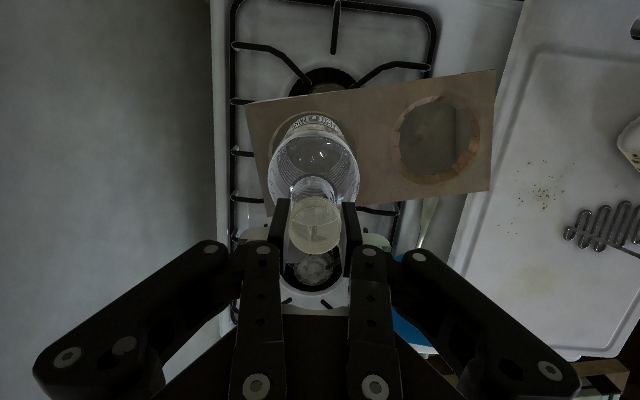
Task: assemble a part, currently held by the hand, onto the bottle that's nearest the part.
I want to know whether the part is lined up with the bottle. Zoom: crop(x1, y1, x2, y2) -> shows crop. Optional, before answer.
crop(240, 170, 360, 290)
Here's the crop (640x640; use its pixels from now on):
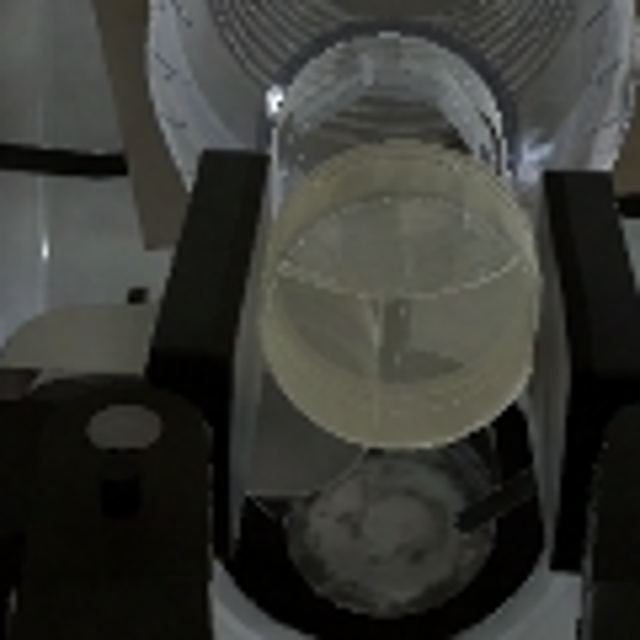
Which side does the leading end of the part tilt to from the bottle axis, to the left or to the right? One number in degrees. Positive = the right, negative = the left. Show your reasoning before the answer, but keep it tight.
Leading end at [401, 271]
10 mm back along its center line: [402, 312]
If it were straight, that would be at [400, 314]
The difference has a component of 1.0 px to the right
At about 10.65 px/mm, that's 1.0 / 10.65 = 0.1 mm
Its tail end leans asin(0.1 / 10) = 1° that way, so its leading end points to the left
Final answer: -1
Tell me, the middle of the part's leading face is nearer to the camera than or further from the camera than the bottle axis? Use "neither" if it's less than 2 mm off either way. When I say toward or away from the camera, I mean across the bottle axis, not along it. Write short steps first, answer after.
Leading end at [401, 271], bottle at [387, 183]
Gap along the axis ≈ 4.3 mm
Pushed straight on, it lands at [401, 253]
Its miss has a component of 70.4 px further from the camera
Scale that way ≈ 9.12 px/mm
Offset = 70.4 / 9.12 = 7.7 mm
Final answer: Further
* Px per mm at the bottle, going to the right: 9.9
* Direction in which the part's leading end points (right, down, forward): [-0.02, -0.32, 0.95]
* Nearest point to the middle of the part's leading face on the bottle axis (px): [386, 198]
